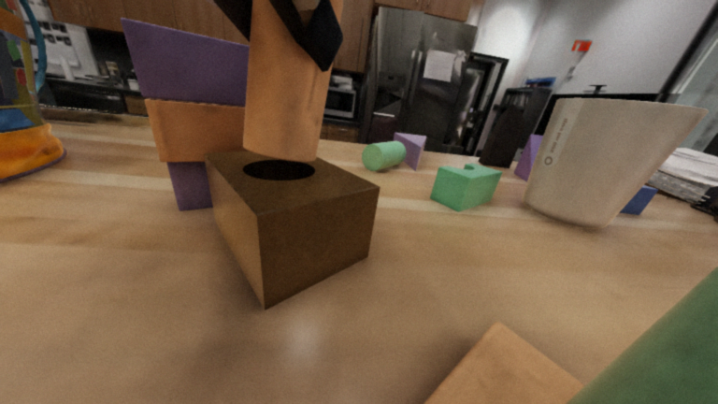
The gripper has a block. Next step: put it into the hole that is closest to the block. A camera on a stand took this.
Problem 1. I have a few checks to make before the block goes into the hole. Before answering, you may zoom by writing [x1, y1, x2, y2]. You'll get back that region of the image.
[180, 10, 420, 250]
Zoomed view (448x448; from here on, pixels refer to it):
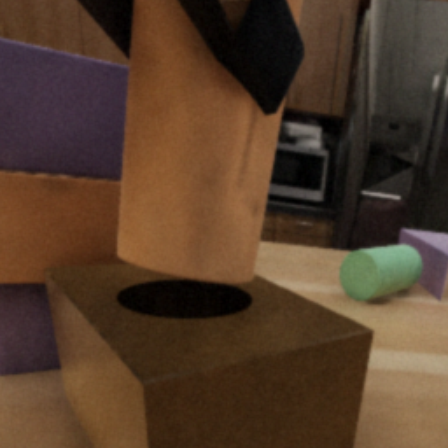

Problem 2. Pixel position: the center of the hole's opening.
(188, 296)

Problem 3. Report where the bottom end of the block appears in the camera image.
(188, 266)

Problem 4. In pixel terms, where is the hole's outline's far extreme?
(187, 279)

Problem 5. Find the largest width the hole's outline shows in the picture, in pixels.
136

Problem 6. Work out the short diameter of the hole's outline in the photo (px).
39

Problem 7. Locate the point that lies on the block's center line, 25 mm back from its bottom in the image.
(200, 179)

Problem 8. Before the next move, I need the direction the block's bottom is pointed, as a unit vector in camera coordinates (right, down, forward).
[-0.24, 0.92, 0.32]

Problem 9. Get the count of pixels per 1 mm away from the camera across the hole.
1.0

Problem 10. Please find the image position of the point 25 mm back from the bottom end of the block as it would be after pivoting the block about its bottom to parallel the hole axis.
(186, 176)

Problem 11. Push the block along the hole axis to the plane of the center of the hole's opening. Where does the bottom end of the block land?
(189, 296)

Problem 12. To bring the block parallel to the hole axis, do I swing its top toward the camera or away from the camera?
Toward

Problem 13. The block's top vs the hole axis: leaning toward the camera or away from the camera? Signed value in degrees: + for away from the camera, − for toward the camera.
3

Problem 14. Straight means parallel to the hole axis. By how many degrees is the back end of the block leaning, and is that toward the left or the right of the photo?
8°, toward the right.

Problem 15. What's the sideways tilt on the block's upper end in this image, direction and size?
Right, 8°
